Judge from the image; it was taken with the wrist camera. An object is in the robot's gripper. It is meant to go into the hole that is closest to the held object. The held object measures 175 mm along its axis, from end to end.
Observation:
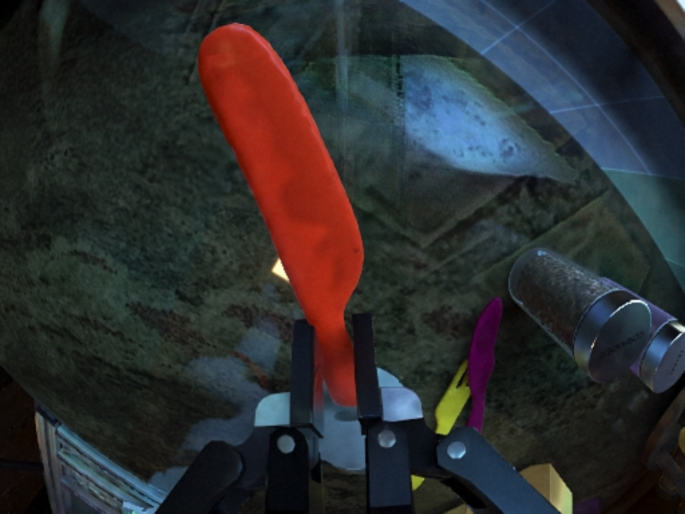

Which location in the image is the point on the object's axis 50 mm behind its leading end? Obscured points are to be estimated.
[341, 367]
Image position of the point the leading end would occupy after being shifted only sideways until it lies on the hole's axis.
[354, 412]
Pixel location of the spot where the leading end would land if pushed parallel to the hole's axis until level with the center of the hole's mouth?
[353, 407]
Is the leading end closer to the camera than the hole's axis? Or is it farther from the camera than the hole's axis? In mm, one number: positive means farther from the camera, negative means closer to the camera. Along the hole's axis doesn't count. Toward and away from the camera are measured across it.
4.5
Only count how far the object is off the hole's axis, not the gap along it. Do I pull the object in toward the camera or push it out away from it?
Pull it in toward the camera, 4.5 mm.
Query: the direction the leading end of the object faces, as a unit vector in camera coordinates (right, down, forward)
[0.13, 0.70, 0.71]
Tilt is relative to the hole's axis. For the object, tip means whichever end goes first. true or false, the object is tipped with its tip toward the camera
true
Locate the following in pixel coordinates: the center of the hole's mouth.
[355, 414]
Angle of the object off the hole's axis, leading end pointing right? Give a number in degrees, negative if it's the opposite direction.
-1.4
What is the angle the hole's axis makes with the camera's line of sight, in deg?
15.7 deg
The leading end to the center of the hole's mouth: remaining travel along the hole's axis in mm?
Can't tell exactly at this size: roughly 0 to 15 mm. A closer look would settle it.
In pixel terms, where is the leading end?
[353, 405]
